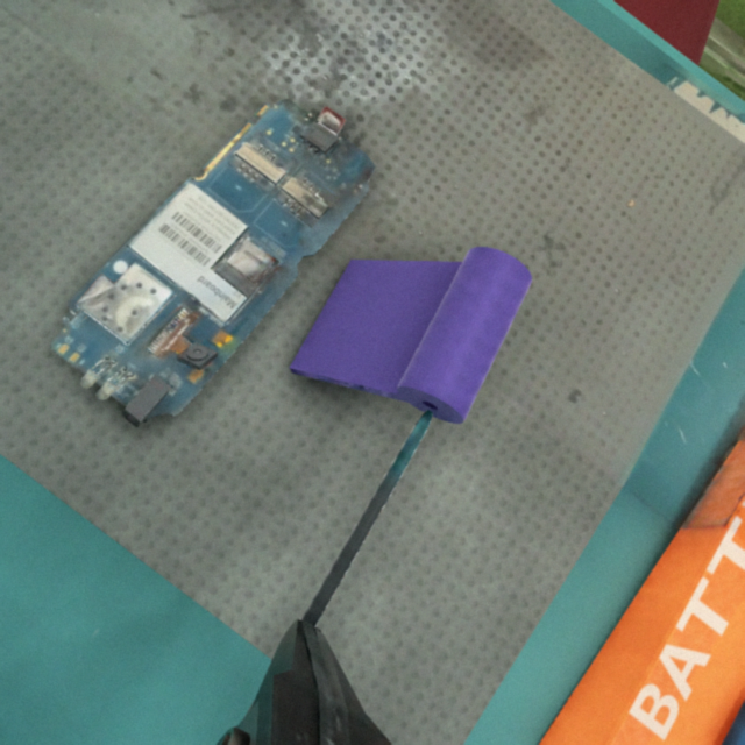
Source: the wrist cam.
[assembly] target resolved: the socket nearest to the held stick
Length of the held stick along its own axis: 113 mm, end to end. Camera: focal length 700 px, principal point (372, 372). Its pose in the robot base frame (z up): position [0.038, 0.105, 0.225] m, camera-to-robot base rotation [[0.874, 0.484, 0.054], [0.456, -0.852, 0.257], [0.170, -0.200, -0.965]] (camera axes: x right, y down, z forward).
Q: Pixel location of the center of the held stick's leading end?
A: (429, 411)

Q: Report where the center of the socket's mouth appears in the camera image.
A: (430, 405)

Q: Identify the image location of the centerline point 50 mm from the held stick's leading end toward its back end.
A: (332, 581)

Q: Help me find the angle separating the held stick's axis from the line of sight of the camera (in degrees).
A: 71°

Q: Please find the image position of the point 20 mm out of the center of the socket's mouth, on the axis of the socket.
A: (395, 473)

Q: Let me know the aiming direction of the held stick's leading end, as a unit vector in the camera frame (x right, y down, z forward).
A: [0.50, -0.80, 0.33]

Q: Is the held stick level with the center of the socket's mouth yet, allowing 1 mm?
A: Yes

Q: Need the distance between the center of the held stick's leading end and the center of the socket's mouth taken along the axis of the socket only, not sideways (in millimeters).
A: 0.6 mm

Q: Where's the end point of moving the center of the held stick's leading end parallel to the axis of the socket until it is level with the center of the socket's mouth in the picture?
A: (430, 409)

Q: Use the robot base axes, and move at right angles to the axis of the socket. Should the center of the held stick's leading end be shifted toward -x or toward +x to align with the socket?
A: -x

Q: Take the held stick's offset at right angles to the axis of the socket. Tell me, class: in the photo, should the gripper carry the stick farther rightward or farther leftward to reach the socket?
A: It should carry it farther leftward.

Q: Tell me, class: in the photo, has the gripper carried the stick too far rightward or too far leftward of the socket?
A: It has carried it too far rightward.

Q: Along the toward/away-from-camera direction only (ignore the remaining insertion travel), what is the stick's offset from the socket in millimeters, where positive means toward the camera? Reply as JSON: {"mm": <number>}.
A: {"mm": -3.8}

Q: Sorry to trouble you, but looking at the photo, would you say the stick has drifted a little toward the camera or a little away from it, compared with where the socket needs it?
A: away

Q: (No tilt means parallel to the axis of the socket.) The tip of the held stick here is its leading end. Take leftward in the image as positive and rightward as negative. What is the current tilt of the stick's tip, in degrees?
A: -3°

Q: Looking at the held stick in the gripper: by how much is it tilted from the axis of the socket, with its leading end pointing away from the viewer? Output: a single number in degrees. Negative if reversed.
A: 5

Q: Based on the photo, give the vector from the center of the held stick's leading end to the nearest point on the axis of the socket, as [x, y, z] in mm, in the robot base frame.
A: [-1.3, 0.0, 3.6]

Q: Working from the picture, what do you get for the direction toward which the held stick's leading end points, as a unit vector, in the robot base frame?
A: [0.07, 1.00, -0.07]

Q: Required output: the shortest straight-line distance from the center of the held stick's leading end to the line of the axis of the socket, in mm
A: 3.9 mm
